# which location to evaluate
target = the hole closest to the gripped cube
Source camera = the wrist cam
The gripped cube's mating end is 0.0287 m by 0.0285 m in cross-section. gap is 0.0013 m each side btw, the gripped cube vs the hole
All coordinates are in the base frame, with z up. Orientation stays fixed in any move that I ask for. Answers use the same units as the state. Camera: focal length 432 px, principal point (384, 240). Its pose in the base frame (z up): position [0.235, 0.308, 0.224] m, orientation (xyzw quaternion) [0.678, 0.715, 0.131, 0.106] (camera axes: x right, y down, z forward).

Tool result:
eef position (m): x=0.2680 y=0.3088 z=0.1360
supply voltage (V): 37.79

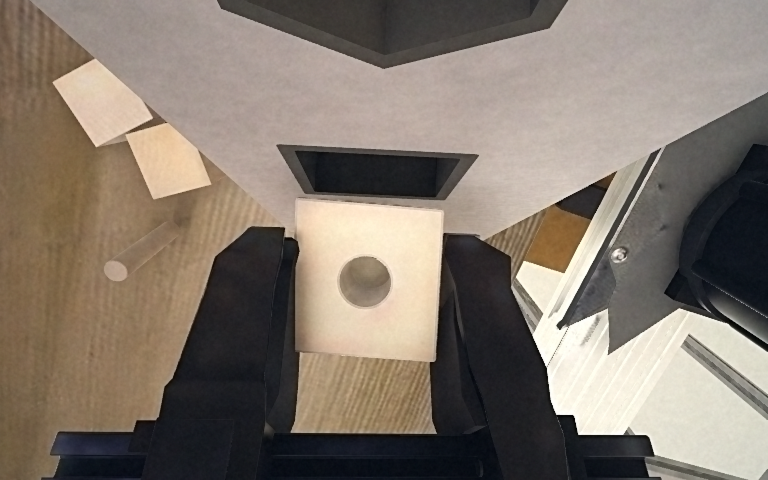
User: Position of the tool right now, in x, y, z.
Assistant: x=0.2680 y=0.3088 z=0.1360
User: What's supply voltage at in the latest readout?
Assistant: 37.79 V
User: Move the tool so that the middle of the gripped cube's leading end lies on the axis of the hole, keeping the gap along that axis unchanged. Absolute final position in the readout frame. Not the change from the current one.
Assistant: x=0.2681 y=0.3091 z=0.1358
